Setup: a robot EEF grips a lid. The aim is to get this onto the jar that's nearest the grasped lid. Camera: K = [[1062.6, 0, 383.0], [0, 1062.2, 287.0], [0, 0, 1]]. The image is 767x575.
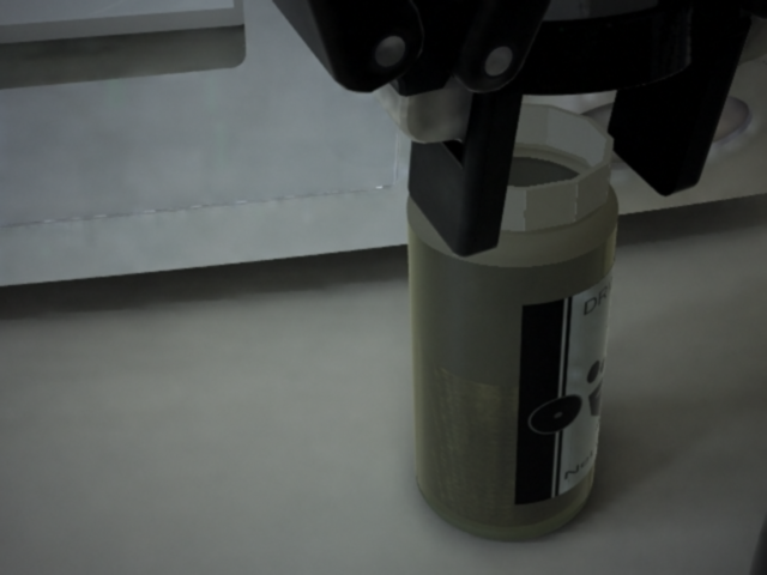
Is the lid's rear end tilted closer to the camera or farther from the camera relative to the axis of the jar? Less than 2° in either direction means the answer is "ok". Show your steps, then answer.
If it were straight, the lid would be seen about 68° from end-on
It's seen about 74° from end-on
Its rear end leans 74 - 68 = 6° farther from the camera, so its leading end points closer to the camera
Answer: farther

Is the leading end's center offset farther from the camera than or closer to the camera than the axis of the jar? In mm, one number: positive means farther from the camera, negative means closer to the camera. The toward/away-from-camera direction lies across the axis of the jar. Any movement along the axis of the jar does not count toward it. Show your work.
Leading end at x=565, y=57, jar at x=513, y=142
Gap along the axis ≈ 20.6 mm
Pushed straight on, it lands at x=559, y=161
Its miss has a component of 17.2 px closer to the camera
Scale that way ≈ 2.36 px/mm
Offset = 17.2 / 2.36 = 7.3 mm
Answer: -7.3

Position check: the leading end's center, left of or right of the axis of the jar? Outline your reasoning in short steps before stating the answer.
Leading end at x=565, y=57, jar at x=513, y=142
Gap along the axis ≈ 20.6 mm
Pushed straight on, it lands at x=559, y=161
Its miss has a component of 46.5 px right
Scale that way ≈ 5.29 px/mm
Offset = 46.5 / 5.29 = 8.8 mm
Answer: right

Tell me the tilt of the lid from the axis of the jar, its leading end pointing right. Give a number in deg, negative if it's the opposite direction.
4

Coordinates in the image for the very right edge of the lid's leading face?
x=695, y=50

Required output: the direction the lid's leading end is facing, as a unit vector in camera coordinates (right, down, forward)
[0.09, 0.88, 0.46]

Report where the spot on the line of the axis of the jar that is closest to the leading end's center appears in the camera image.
x=516, y=41
